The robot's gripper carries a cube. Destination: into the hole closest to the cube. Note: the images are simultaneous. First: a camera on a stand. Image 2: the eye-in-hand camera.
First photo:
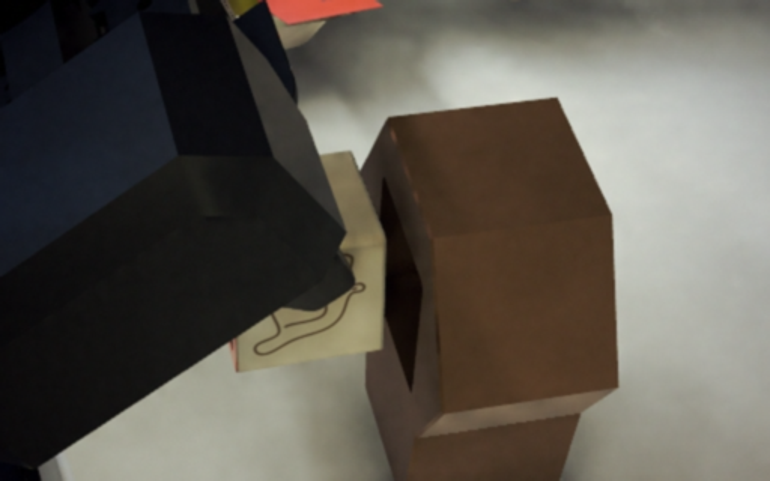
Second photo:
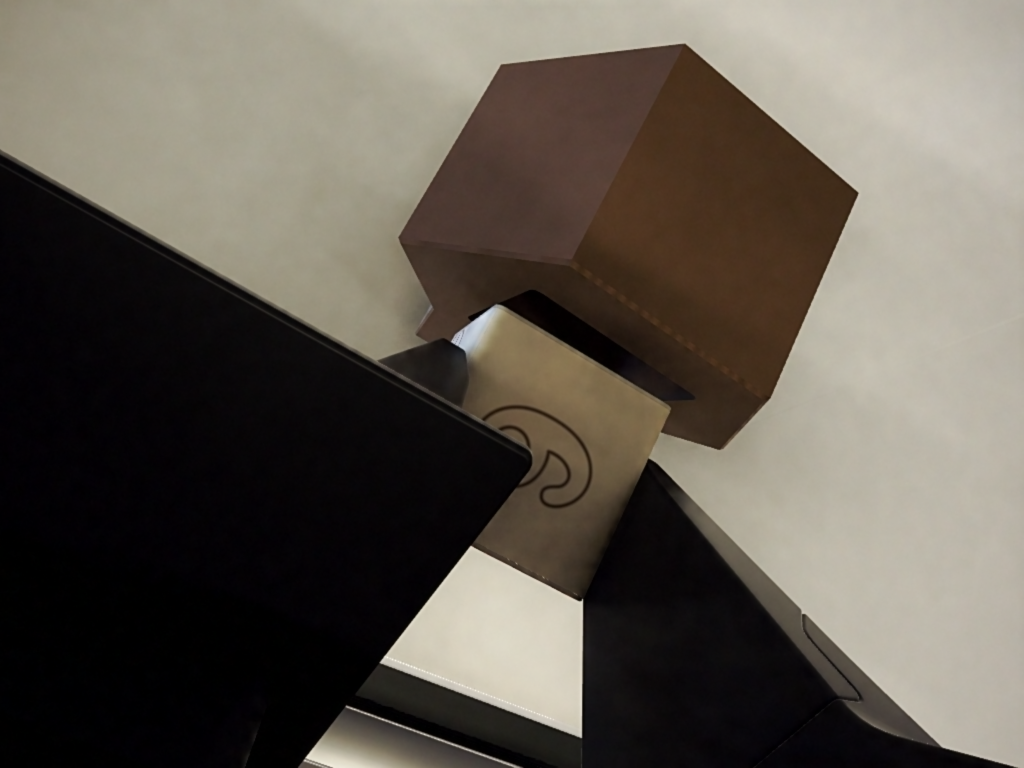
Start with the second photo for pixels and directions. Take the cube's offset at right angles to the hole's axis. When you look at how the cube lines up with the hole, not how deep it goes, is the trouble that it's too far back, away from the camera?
No

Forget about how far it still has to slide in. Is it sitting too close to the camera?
Yes

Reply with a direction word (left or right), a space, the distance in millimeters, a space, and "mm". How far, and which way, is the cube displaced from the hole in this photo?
left 1.8 mm
